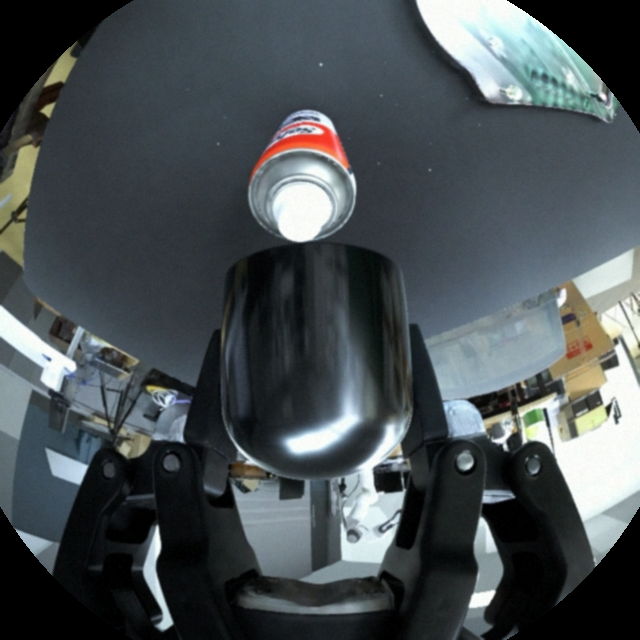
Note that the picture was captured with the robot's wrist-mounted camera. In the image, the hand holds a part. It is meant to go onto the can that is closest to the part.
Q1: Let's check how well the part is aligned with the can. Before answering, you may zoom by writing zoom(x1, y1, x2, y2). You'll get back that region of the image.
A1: zoom(70, 160, 430, 520)
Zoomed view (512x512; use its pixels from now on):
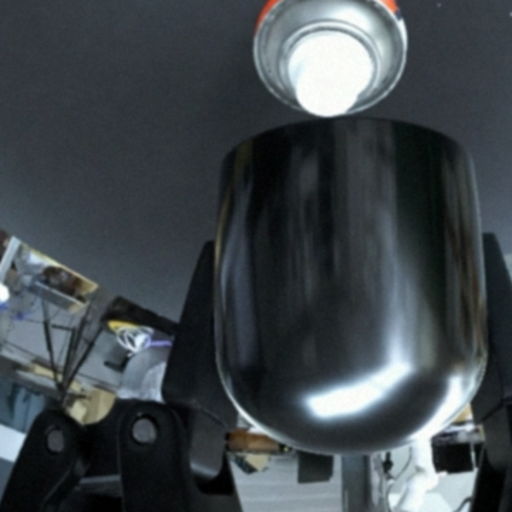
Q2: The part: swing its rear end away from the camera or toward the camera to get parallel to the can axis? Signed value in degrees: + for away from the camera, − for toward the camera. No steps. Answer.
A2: -22
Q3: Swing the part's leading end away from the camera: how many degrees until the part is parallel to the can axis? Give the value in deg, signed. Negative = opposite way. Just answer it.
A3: 22
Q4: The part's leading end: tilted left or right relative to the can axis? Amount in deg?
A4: Left, 3 deg
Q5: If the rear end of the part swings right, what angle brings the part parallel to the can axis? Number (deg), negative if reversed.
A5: -3
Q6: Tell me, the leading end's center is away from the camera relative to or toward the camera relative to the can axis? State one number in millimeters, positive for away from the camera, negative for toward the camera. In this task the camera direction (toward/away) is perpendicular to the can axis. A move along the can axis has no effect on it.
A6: 0.4
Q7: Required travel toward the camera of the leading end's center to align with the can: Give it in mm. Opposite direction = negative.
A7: 0.4
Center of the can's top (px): (326, 92)
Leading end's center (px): (346, 181)
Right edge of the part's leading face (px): (465, 181)
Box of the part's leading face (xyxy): [218, 115, 472, 215]
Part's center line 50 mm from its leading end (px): (355, 425)
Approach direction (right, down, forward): [-0.02, -0.81, 0.59]
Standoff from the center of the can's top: 33.7 mm
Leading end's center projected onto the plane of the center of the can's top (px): (345, 94)
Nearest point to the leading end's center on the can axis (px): (320, 179)
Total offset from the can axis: 5.5 mm
